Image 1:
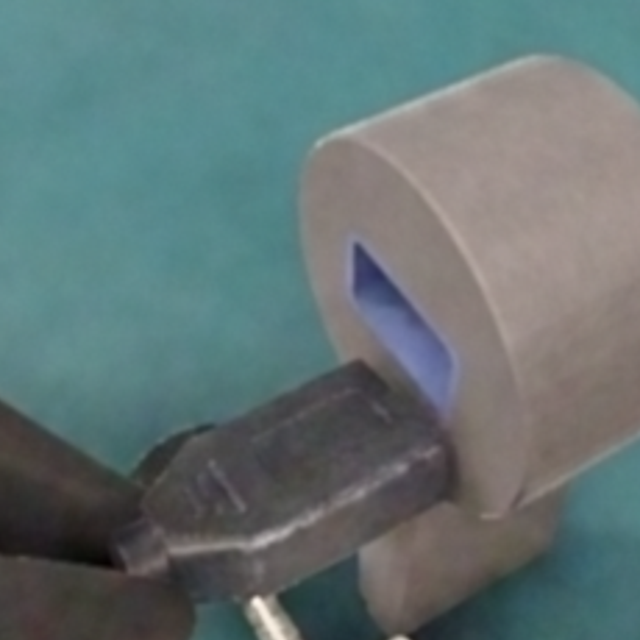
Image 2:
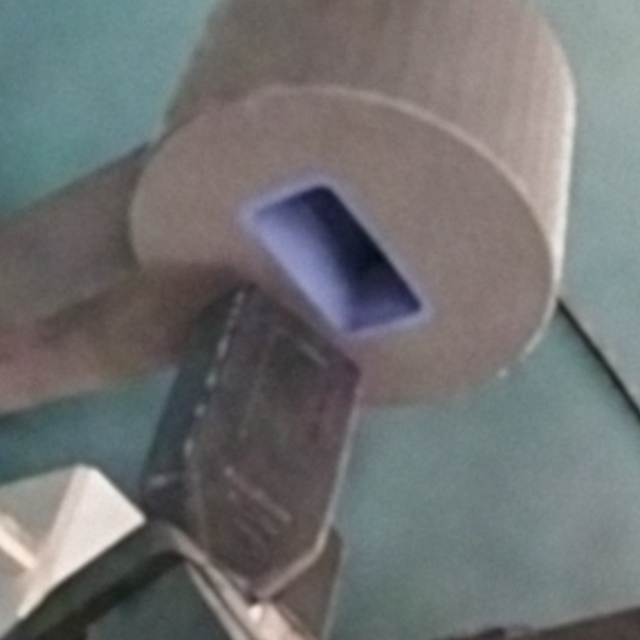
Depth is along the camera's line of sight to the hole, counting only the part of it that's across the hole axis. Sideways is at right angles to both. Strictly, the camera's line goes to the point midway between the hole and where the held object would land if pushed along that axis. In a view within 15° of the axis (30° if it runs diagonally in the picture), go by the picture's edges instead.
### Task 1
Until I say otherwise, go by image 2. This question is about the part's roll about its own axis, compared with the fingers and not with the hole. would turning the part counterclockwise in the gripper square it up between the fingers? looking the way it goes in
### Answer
no
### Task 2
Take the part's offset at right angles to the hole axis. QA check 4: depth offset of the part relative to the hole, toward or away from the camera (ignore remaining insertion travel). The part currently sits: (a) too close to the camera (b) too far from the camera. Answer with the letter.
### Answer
b
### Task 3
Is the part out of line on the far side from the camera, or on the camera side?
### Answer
On the far side from the camera, 11 mm.
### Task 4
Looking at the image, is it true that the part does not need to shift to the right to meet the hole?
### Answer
No
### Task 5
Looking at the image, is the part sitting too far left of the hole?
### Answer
Yes
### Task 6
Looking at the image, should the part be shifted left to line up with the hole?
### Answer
No
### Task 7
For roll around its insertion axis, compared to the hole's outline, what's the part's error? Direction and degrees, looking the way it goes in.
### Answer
Counterclockwise 13°
